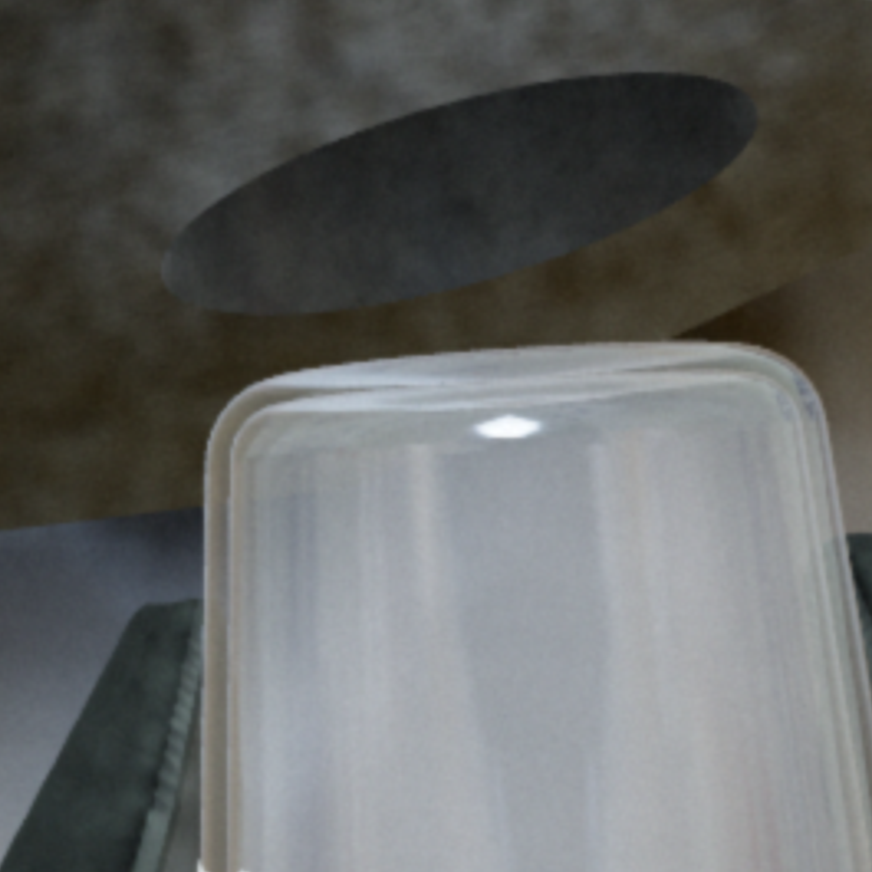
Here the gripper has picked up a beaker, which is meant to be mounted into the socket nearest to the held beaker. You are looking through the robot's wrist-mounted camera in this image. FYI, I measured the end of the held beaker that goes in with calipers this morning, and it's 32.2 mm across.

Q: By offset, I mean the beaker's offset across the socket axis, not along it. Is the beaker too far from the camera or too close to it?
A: Too far from the camera, by 2.9 mm.
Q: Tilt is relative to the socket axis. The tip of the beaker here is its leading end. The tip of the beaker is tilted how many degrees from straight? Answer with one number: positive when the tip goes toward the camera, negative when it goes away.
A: +7°
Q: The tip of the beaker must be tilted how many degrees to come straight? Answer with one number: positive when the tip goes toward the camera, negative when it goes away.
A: -7°
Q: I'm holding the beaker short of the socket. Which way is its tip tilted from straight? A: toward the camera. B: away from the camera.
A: A
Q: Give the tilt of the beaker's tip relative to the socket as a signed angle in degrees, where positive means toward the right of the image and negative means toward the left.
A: +11°
